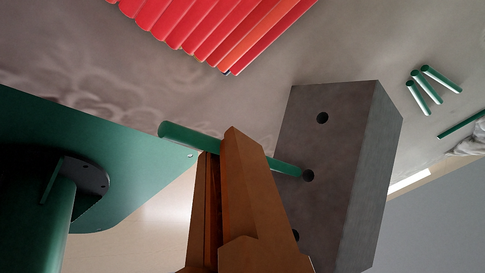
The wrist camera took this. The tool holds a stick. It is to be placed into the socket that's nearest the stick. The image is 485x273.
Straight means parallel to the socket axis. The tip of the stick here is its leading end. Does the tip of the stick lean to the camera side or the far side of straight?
It leans to the far side, by 4°.
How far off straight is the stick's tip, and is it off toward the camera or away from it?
4°, away from the camera
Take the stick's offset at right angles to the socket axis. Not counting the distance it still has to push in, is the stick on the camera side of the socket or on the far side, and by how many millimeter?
On the far side, 6 mm.
